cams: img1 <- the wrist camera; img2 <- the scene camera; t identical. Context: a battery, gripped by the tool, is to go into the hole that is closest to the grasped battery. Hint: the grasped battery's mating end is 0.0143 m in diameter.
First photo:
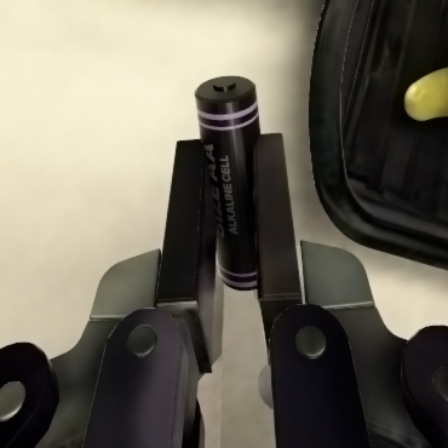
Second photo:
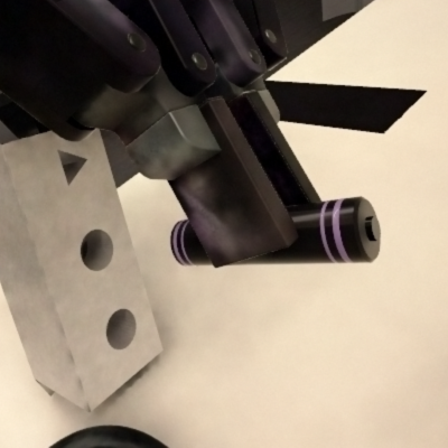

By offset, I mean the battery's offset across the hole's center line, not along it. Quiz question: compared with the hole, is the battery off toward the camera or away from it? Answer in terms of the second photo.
Away from it
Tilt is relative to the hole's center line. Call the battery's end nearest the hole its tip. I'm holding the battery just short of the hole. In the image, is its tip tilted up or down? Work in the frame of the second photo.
Down
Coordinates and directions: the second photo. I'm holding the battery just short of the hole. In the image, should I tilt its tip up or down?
Up
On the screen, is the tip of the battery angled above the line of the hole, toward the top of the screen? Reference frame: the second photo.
No
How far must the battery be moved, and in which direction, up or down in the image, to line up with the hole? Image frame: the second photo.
3.9 mm down
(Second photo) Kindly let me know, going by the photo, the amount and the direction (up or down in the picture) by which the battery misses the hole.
Up, 3.9 mm
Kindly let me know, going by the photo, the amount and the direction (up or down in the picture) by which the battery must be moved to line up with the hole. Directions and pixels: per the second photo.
Down, 3.9 mm
